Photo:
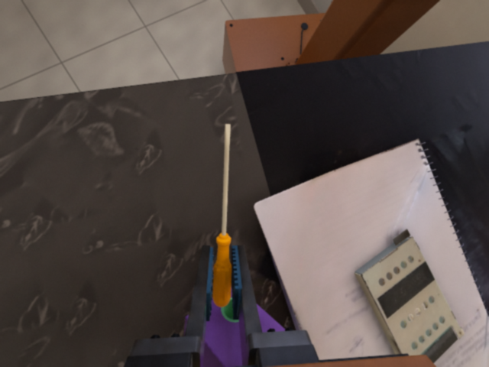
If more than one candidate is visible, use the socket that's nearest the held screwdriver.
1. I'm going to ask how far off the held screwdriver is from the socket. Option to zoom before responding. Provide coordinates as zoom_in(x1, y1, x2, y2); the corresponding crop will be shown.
zoom_in(150, 230, 280, 360)
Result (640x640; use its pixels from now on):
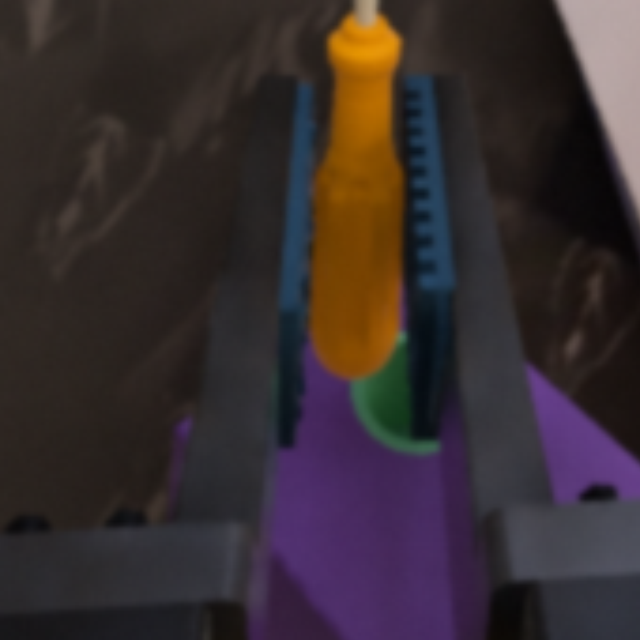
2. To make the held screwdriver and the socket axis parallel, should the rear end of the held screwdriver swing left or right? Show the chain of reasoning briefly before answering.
Leading end at (353, 358)
50 mm back along its center line: (363, 77)
If it were straight, that would be at (392, 102)
The difference has a component of 35.2 px left
At about 7.07 px/mm, that's 35.2 / 7.07 = 5.0 mm
Its rear end leans asin(5.0 / 50) = 6° that way, so its leading end points right
So: right
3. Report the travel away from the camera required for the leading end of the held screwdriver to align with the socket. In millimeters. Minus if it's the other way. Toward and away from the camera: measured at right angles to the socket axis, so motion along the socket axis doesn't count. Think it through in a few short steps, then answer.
Leading end at (353, 358), socket at (416, 389)
Gap along the axis ≈ 11.5 mm
Pushed straight in, it lands at (346, 408)
Its miss has a component of 31.7 px towards the camera
Scale that way ≈ 5.74 px/mm
Offset = 31.7 / 5.74 = 5.5 mm
So: 5.5
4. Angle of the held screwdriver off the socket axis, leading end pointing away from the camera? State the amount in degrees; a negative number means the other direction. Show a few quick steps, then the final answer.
Leading end at (353, 358)
50 mm back along its center line: (363, 77)
If it were straight, that would be at (392, 102)
The difference has a component of 22.6 px away from the camera
At about 4.7 px/mm, that's 22.6 / 4.7 = 4.8 mm
Its rear end leans asin(4.8 / 50) = 6° that way, so its leading end points towards the camera
So: -6
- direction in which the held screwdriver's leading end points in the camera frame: [-0.06, 0.96, 0.27]
